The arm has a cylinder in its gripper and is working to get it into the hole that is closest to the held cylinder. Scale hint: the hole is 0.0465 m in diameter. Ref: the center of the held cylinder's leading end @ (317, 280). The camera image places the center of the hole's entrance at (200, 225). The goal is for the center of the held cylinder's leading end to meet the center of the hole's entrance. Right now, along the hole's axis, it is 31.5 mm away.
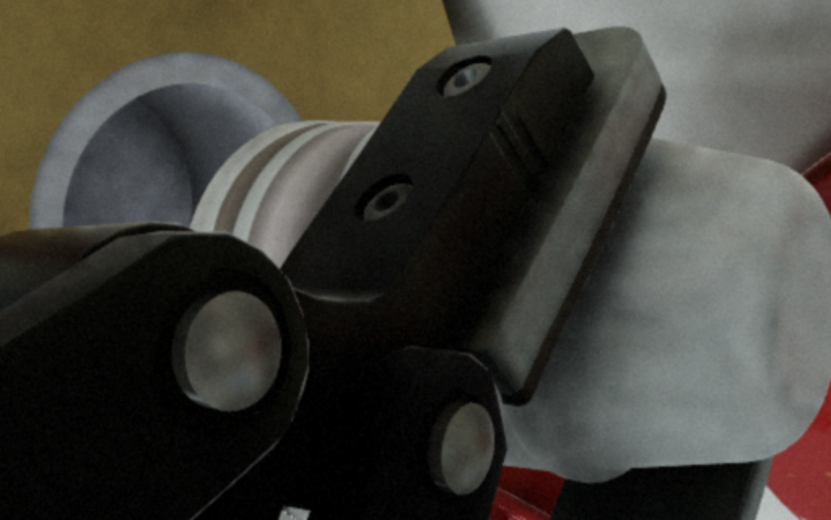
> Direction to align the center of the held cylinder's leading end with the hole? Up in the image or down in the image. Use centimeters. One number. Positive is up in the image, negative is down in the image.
+0.47

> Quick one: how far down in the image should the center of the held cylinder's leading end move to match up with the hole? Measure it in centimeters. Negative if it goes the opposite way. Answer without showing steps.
-0.47

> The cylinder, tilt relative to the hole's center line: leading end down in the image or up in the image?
Down

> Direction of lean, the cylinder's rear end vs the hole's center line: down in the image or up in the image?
Up
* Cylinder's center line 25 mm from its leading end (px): (448, 289)
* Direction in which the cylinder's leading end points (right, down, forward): [-0.77, -0.05, 0.64]
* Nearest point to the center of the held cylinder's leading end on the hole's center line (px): (322, 248)
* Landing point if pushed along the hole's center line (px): (195, 252)
